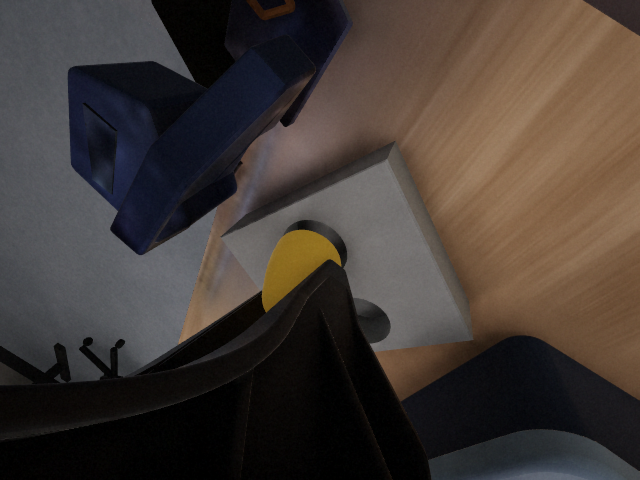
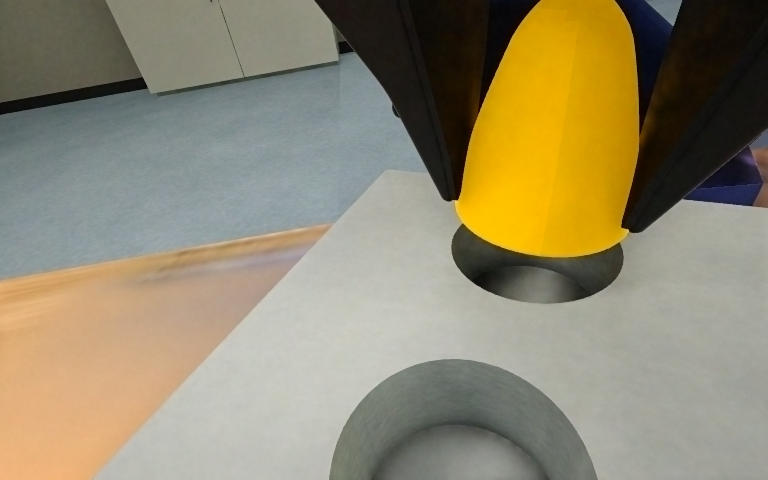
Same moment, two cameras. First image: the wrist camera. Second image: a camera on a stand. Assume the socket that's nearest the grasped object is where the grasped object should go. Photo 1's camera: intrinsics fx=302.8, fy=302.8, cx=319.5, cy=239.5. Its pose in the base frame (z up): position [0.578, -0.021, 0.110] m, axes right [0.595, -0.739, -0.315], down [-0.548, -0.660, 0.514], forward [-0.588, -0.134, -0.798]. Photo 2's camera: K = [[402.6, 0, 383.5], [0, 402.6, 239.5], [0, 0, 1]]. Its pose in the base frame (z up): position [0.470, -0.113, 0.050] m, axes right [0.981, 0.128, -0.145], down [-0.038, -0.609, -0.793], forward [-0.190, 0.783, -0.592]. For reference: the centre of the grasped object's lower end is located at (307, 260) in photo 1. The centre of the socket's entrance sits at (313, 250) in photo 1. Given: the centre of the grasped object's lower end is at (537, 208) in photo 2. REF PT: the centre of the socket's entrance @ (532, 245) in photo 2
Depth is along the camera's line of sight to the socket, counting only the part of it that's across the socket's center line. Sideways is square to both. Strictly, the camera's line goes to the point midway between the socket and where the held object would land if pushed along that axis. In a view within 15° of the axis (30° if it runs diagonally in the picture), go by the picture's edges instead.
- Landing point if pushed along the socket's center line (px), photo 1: (314, 249)

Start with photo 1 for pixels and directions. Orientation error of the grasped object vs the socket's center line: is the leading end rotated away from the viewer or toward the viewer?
Away

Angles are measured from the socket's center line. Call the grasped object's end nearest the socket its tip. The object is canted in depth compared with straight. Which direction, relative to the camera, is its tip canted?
Away from the camera
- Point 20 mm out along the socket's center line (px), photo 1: (298, 274)
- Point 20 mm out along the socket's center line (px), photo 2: (540, 160)
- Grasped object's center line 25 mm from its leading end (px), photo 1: (287, 291)
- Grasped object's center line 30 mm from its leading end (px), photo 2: (567, 45)
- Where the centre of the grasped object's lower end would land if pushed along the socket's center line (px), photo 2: (534, 244)
